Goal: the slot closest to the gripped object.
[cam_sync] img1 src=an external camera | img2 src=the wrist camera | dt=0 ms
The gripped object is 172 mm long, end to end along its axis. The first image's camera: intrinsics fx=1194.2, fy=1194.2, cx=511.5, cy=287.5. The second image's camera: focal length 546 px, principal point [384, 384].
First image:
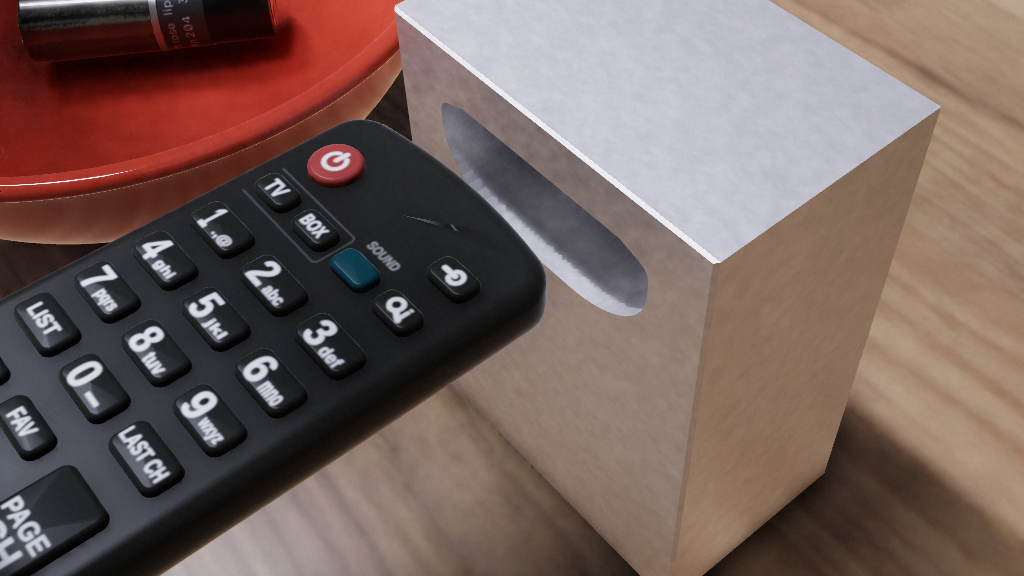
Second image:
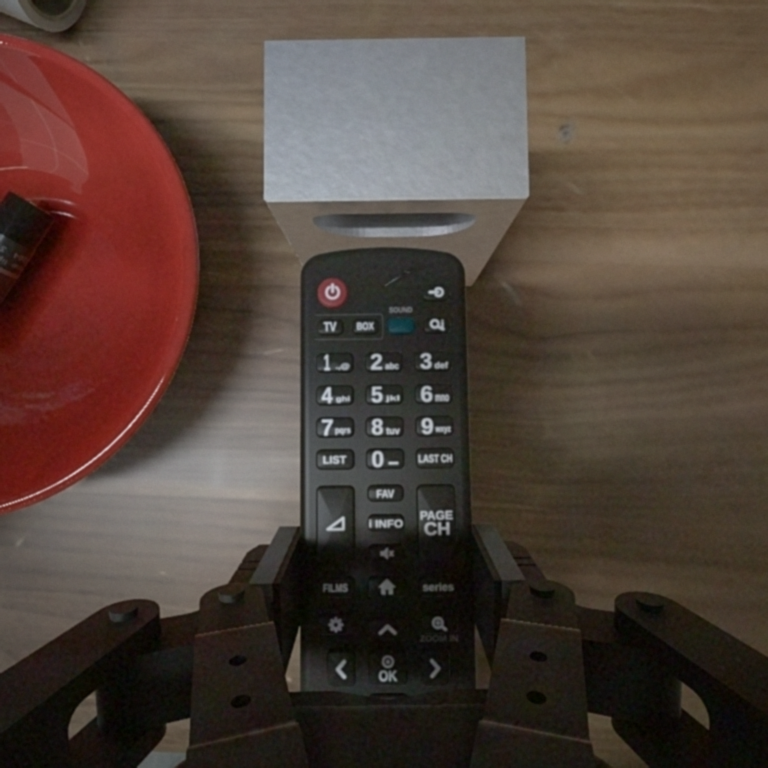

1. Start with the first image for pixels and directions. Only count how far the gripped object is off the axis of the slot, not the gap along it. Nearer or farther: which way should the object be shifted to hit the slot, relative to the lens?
Farther
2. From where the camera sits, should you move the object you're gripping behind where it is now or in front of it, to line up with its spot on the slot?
Behind
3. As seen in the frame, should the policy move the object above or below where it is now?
Below
